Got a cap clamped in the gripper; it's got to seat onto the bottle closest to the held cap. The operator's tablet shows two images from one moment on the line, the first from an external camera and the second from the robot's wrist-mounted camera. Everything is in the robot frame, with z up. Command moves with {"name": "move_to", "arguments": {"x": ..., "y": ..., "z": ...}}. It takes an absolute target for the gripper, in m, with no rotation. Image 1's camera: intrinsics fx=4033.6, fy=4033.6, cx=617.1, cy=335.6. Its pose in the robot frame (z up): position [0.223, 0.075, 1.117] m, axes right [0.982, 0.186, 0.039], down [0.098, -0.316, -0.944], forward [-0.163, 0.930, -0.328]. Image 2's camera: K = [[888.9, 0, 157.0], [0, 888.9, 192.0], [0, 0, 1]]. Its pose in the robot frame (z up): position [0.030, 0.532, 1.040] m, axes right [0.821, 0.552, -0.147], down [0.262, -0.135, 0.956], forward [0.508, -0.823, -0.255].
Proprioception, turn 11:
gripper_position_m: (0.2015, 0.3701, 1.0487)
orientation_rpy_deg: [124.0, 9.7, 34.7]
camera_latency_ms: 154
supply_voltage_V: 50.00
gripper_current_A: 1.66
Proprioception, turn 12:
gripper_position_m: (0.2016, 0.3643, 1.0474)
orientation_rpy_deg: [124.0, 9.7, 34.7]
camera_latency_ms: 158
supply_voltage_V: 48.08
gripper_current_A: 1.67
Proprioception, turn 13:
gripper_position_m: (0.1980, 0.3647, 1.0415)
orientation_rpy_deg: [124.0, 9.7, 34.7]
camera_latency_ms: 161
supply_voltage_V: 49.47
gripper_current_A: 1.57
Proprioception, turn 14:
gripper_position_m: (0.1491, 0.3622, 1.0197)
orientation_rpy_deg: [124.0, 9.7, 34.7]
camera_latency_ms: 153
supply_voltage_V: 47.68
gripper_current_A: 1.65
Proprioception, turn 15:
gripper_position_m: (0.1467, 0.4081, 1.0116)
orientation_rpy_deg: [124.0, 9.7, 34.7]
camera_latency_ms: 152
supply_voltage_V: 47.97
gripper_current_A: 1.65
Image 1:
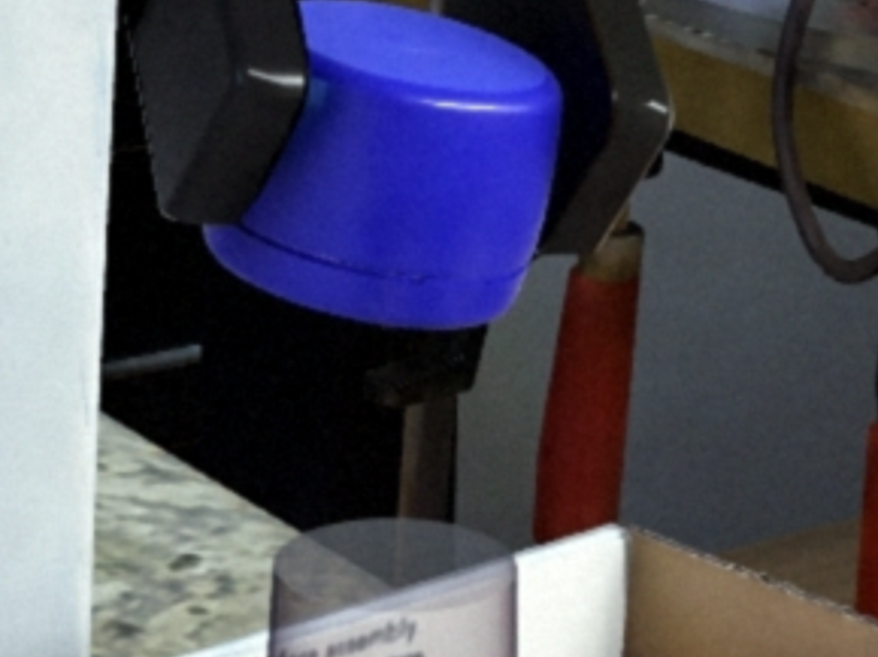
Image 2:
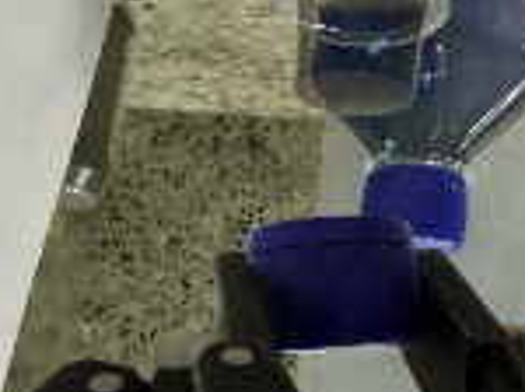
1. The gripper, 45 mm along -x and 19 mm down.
{"name": "move_to", "arguments": {"x": 0.1017, "y": 0.4081, "z": 0.9926}}

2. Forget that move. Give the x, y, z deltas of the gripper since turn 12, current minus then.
(-0.0549, 0.0438, -0.0358)

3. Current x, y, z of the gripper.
(0.1467, 0.4081, 1.0116)
